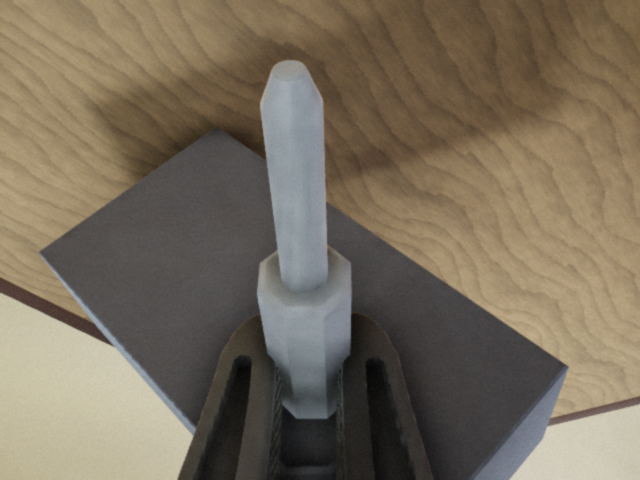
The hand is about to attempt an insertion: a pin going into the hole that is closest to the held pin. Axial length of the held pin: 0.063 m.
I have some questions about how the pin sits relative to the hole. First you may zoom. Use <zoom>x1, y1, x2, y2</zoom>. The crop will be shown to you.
<zoom>160, 140, 500, 480</zoom>
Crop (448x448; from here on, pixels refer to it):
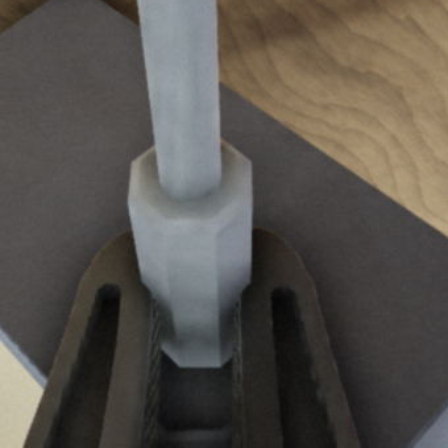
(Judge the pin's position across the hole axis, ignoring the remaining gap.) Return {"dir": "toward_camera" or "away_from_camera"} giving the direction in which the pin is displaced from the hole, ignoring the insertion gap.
{"dir": "away_from_camera"}
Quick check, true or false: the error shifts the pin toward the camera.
False
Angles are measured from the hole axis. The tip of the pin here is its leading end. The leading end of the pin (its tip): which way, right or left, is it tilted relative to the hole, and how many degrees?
Left, 6°
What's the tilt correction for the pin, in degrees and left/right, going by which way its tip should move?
6° right
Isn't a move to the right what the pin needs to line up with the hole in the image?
No
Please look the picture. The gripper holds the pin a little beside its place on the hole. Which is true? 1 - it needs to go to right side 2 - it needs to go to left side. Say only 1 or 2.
2
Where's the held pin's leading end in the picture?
[201, 325]
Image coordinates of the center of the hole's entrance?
[195, 365]
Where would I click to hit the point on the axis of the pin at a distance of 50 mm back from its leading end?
[180, 41]
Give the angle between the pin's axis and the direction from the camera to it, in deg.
26 deg
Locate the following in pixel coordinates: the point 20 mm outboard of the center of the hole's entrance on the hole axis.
[168, 293]
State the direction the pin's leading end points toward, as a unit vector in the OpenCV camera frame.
[0.03, 0.63, 0.77]
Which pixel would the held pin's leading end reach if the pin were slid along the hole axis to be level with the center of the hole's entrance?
[207, 343]
